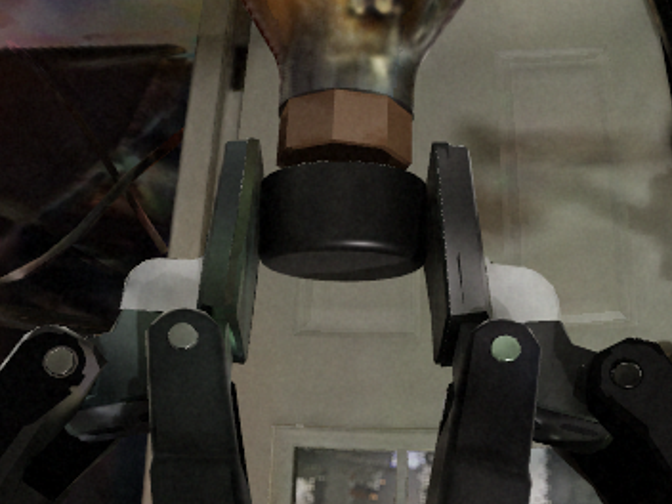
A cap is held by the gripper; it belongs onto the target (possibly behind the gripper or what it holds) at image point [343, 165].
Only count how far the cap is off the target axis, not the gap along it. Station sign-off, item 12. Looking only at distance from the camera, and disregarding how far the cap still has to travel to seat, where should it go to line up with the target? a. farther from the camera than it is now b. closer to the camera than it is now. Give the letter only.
b
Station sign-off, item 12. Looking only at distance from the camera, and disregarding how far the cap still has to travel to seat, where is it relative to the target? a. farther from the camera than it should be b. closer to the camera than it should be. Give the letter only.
a
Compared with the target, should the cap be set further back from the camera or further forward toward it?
Further forward
